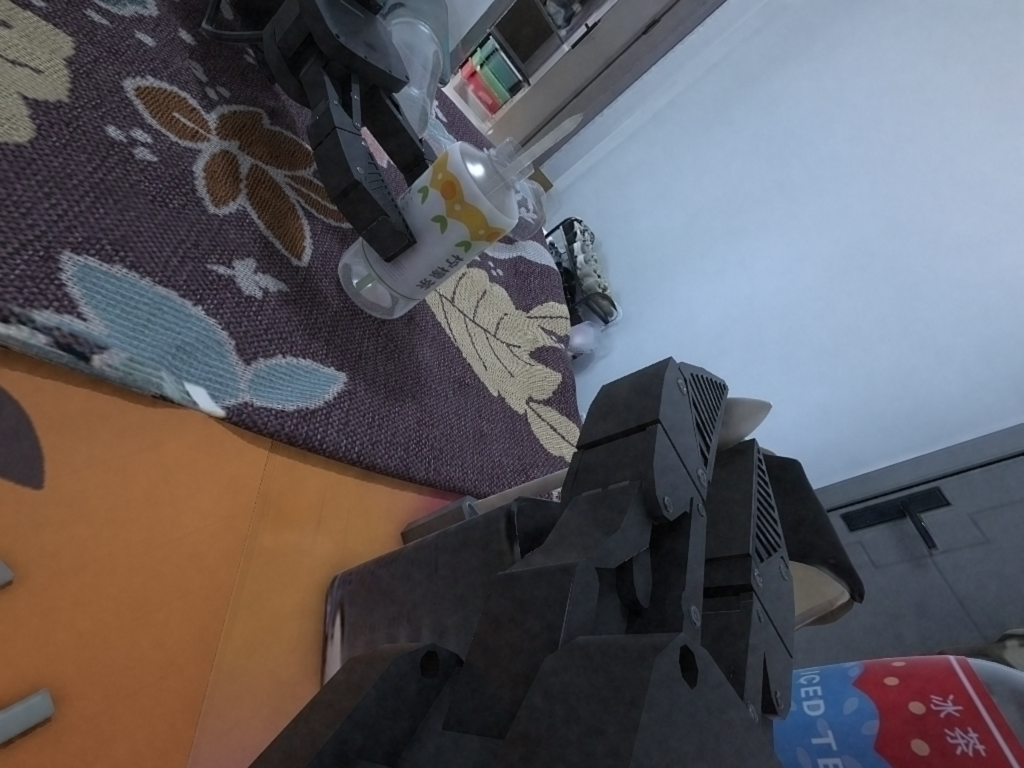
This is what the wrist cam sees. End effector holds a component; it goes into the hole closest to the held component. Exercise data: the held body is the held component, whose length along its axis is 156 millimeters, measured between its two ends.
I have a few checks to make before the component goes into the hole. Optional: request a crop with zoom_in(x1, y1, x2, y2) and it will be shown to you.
zoom_in(440, 450, 540, 550)
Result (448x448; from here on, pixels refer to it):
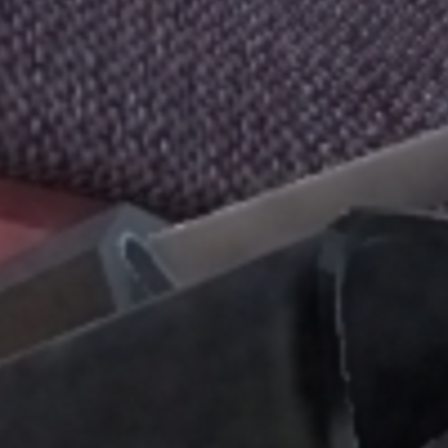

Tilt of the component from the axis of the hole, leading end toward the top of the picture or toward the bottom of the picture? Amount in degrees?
up, 3 degrees

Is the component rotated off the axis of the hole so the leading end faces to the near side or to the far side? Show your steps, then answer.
If it were straight, the component would be seen about 50° from end-on
It's seen about 46° from end-on
Its back end leans 50 - 46 = 4° to the near side, so its leading end points to the far side
Final answer: far side
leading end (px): x=165, y=264
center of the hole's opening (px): x=149, y=271
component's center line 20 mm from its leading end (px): x=280, y=223
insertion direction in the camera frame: [-0.75, 0.45, 0.48]
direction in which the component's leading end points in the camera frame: [-0.73, 0.40, 0.55]
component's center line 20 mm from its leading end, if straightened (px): x=284, y=211
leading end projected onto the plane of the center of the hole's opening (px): x=140, y=275
